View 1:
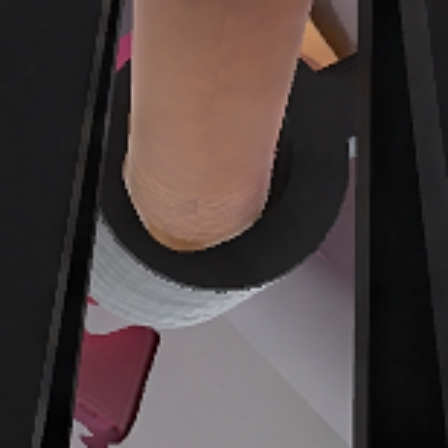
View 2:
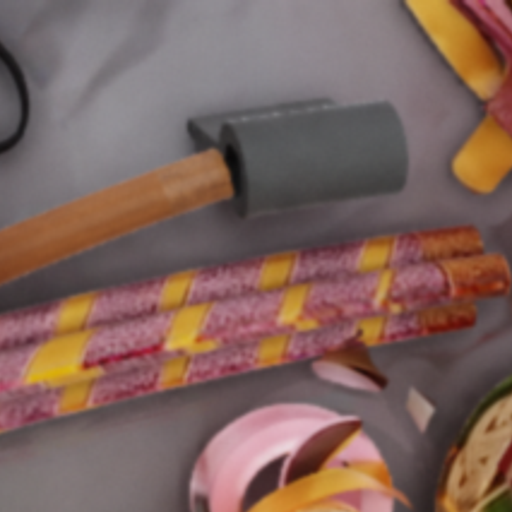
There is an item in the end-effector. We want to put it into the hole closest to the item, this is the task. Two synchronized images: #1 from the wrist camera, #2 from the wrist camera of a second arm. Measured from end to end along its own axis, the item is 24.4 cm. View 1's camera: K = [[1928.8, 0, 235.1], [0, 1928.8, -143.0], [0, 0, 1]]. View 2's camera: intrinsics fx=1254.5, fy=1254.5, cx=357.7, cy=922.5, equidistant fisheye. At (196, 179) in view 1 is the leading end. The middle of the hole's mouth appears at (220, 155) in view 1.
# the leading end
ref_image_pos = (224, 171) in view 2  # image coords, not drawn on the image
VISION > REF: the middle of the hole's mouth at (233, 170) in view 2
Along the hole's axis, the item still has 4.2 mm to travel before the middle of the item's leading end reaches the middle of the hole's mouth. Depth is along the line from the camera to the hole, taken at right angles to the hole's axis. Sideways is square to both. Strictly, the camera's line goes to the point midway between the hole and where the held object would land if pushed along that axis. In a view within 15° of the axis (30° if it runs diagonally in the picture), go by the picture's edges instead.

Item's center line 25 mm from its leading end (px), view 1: (205, 119)
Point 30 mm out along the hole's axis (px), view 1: (258, 113)
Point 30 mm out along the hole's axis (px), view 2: (147, 186)
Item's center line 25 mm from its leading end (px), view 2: (154, 196)
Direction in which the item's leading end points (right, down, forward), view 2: [0.91, -0.41, 0.08]
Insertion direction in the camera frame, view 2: [0.93, -0.30, 0.19]
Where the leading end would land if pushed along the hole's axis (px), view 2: (236, 169)
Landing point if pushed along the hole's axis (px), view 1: (192, 184)

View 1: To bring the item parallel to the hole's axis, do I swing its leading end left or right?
Left

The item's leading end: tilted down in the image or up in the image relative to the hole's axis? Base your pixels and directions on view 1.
Down

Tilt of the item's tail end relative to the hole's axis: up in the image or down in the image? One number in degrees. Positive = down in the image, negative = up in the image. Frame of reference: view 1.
-7

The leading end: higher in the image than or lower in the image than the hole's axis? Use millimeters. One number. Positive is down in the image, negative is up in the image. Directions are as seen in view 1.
3.9

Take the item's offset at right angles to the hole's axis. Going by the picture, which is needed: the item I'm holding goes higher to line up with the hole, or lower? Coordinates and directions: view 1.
higher

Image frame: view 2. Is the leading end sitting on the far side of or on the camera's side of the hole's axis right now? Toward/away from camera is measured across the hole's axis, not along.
Camera's side

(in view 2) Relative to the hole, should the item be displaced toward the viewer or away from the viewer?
Away from the viewer
